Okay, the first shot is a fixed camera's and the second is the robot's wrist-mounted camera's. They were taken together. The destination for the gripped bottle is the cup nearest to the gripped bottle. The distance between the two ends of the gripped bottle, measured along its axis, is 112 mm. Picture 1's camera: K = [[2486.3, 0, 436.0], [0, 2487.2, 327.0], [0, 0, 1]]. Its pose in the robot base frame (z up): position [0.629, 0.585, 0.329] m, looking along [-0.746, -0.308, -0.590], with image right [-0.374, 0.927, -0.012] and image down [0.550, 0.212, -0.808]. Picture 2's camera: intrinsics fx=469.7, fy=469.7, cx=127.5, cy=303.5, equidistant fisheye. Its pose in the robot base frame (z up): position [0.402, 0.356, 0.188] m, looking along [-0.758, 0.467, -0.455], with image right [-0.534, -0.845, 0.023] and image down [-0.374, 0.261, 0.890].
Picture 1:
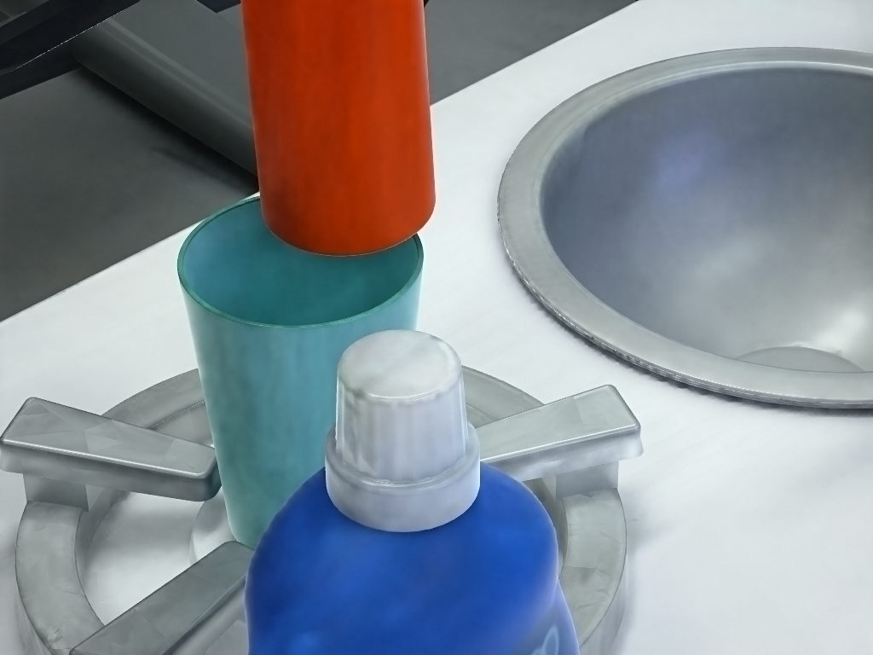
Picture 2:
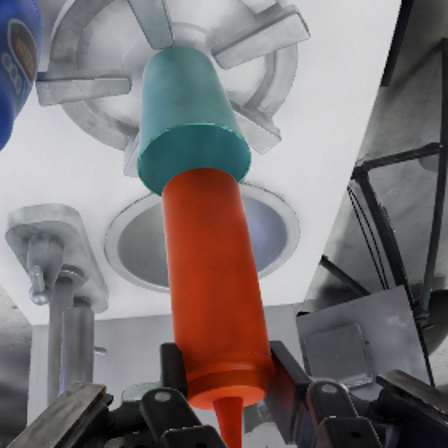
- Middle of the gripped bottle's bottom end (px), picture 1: (348, 207)
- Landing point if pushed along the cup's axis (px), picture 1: (349, 223)

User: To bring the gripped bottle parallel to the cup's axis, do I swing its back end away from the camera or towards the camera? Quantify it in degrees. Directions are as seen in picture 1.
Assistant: Away, 1°

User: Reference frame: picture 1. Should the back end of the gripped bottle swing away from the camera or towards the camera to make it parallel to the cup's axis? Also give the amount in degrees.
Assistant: Away, 1°
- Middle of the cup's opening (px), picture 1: (300, 256)
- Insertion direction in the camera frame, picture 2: [-0.02, -0.89, 0.46]
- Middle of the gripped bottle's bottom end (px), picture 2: (200, 194)
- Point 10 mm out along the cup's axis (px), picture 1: (298, 214)

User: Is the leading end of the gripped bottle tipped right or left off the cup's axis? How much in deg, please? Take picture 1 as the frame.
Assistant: Right, 2°

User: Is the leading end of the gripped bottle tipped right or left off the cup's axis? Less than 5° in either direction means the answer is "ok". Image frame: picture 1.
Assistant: ok
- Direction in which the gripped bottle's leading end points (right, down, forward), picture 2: [-0.02, -0.87, 0.49]
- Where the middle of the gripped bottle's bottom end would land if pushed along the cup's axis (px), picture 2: (199, 187)
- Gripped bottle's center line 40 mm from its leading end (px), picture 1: (335, 35)
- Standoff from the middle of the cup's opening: 3.8 mm
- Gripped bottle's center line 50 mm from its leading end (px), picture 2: (214, 291)
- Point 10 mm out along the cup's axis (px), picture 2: (197, 183)

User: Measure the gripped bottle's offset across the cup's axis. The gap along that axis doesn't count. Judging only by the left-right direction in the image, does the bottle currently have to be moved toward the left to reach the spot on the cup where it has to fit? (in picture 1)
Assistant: Yes
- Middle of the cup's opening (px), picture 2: (194, 165)

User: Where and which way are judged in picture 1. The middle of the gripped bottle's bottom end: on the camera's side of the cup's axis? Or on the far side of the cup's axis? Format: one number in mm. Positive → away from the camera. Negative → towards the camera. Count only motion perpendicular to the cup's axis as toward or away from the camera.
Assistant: 10.9

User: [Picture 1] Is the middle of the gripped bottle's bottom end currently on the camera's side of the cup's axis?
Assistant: No
